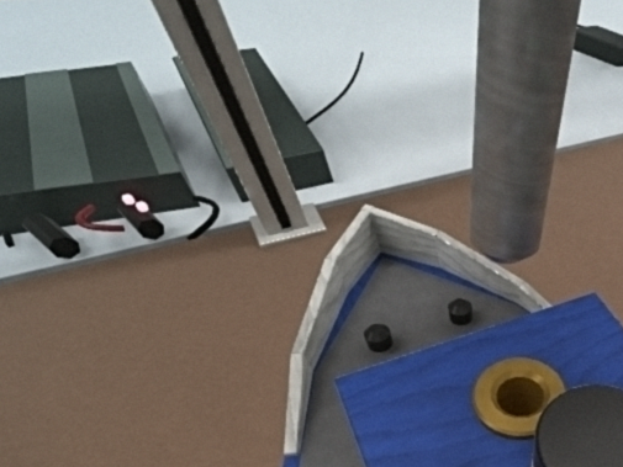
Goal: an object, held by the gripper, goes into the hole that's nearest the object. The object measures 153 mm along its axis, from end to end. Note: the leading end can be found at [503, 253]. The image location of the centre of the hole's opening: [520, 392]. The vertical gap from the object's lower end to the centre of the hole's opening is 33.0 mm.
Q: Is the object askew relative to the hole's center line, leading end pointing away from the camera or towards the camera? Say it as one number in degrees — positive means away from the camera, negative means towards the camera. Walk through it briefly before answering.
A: Leading end at [503, 253]
10 mm back along its center line: [512, 166]
If it were straight, that would be at [502, 171]
The difference has a component of 6.0 px away from the camera
At about 5.52 px/mm, that's 6.0 / 5.52 = 1.1 mm
Its top leans asin(1.1 / 10) = 6° that way, so its leading end points towards the camera
Answer: -6
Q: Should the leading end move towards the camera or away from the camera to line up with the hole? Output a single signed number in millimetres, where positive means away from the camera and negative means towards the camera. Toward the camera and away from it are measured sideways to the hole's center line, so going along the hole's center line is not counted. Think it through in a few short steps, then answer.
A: Leading end at [503, 253], hole at [520, 392]
Gap along the axis ≈ 33.0 mm
Pushed straight in, it lands at [505, 407]
Its miss has a component of 14.9 px towards the camera
Scale that way ≈ 4.72 px/mm
Offset = 14.9 / 4.72 = 3.2 mm
Answer: +3.2
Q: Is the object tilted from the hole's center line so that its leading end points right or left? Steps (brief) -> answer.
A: Leading end at [503, 253]
10 mm back along its center line: [512, 166]
If it were straight, that would be at [502, 171]
The difference has a component of 9.8 px right
At about 10.12 px/mm, that's 9.8 / 10.12 = 1.0 mm
Its top leans asin(1.0 / 10) = 6° that way, so its leading end points left
Answer: left
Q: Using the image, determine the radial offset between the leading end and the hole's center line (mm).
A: 4.1 mm
